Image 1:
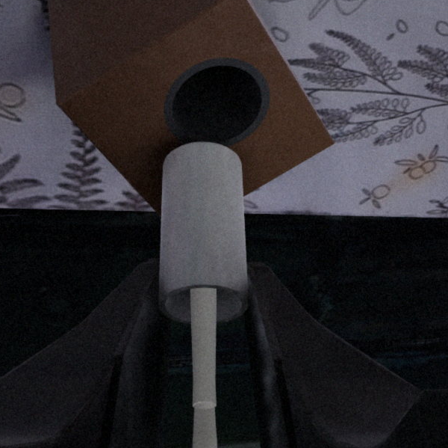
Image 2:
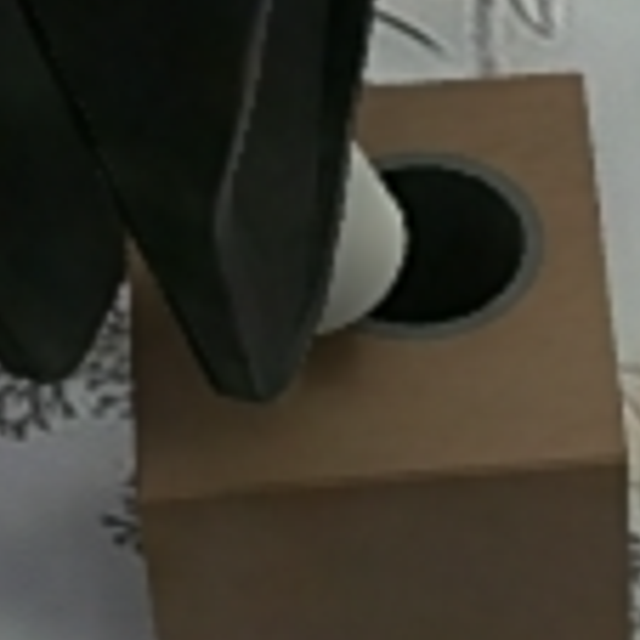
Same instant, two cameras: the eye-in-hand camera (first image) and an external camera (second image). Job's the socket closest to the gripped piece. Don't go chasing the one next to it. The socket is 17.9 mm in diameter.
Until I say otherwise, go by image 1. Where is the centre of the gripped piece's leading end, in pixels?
(202, 163)
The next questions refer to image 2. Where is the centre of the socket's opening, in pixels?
(419, 244)
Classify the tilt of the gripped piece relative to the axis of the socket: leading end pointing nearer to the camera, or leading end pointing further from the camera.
Further
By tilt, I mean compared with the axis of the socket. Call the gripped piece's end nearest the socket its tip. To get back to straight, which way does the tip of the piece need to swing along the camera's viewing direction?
Toward the camera
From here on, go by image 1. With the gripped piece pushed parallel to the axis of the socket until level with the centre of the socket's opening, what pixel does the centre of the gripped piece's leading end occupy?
(196, 145)
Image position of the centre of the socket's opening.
(217, 105)
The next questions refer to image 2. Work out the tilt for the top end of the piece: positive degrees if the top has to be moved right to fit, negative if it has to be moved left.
+17°
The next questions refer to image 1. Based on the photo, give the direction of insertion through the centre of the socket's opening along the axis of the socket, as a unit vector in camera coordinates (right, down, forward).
[-0.21, -0.59, 0.78]
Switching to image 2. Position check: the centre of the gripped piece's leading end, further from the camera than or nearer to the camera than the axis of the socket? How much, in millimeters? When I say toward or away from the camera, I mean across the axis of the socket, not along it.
Nearer, 5.8 mm
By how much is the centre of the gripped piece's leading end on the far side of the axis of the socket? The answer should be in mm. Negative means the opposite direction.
-5.8
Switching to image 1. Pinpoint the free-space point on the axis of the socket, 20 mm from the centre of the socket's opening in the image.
(241, 167)
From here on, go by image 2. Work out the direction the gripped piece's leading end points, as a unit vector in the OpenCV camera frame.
[0.19, 0.47, 0.86]
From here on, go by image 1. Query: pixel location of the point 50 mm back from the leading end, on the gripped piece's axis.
(204, 422)
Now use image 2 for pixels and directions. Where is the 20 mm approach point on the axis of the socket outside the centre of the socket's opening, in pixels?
(408, 86)
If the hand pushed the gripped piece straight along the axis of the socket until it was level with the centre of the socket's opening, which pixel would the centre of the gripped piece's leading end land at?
(323, 304)
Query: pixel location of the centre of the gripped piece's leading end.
(319, 259)
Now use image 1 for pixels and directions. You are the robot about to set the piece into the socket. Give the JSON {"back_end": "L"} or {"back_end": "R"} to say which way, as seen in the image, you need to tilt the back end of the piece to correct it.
{"back_end": "R"}
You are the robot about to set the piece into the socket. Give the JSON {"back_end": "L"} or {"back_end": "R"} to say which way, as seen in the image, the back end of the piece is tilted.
{"back_end": "L"}
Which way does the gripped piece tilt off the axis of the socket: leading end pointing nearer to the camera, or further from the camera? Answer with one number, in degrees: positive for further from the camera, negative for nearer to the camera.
-12
